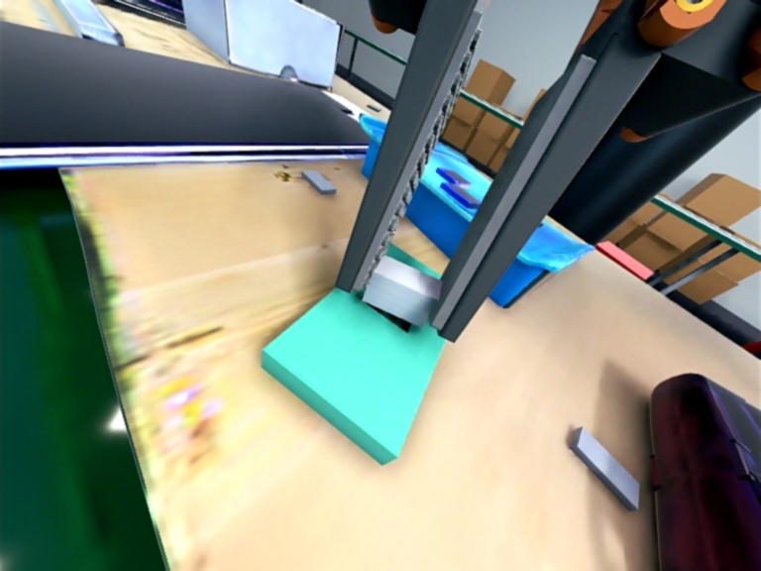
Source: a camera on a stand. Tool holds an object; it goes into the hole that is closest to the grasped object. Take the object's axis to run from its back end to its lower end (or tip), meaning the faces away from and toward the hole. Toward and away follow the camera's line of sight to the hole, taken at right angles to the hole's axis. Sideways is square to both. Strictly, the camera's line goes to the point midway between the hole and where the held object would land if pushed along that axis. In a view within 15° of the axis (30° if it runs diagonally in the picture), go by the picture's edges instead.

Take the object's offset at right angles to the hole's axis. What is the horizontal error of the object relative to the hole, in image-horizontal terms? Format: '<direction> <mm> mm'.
right 1.8 mm
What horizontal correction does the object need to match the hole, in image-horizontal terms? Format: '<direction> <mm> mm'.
left 1.8 mm
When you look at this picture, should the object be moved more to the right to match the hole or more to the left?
left
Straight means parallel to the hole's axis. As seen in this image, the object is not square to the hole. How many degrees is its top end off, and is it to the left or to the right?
3 degrees, to the left
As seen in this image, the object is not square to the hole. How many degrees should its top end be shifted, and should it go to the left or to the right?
3 degrees, to the right
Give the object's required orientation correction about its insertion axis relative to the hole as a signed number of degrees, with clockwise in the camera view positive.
12°
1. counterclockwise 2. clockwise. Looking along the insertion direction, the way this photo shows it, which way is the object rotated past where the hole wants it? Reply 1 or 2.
1
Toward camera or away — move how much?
2.1 mm away from the camera.
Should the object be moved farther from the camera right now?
Yes
